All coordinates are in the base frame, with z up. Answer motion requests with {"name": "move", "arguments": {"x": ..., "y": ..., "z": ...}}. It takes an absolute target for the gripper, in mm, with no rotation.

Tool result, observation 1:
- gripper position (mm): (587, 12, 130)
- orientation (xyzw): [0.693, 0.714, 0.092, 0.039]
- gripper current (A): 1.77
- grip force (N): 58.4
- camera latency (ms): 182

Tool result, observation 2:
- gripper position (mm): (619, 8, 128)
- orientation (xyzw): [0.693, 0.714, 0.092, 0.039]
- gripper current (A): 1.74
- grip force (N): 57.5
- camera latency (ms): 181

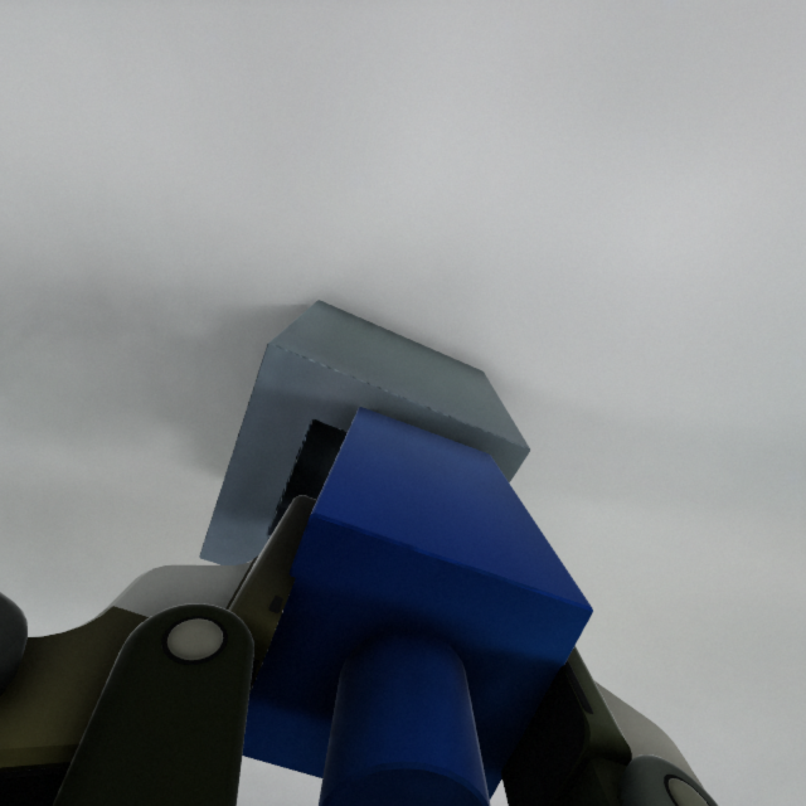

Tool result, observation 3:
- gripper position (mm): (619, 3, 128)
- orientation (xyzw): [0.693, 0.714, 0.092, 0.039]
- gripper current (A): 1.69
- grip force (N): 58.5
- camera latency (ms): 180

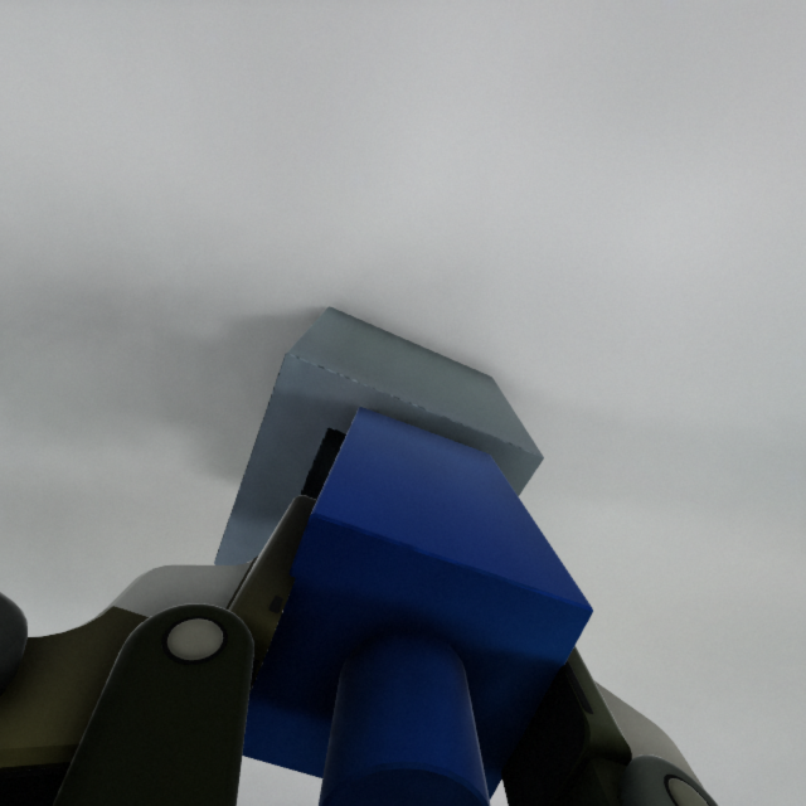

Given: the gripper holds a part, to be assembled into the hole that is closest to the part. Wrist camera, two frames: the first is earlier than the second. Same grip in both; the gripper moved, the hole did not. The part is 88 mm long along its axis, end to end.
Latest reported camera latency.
180 ms
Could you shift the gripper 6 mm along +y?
{"name": "move", "arguments": {"x": 619, "y": 9, "z": 128}}
